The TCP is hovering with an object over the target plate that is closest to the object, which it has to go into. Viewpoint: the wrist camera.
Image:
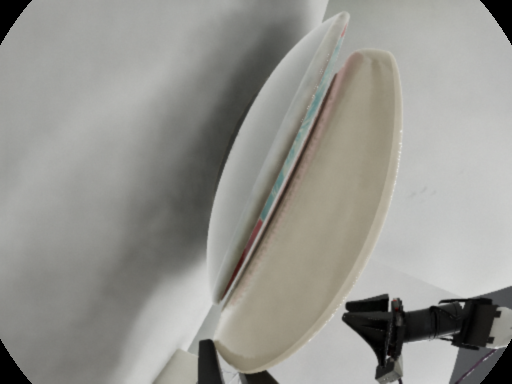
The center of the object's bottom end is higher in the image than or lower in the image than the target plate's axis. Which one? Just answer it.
lower

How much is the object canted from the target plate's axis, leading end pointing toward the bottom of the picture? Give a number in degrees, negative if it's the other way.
0
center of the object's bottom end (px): (279, 193)
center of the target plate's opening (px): (290, 162)
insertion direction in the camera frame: [-0.90, -0.43, 0.11]
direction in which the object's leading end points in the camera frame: [-0.89, -0.43, 0.11]
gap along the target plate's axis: 2.9 mm
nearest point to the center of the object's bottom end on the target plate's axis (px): (293, 164)
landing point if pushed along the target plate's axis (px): (276, 191)
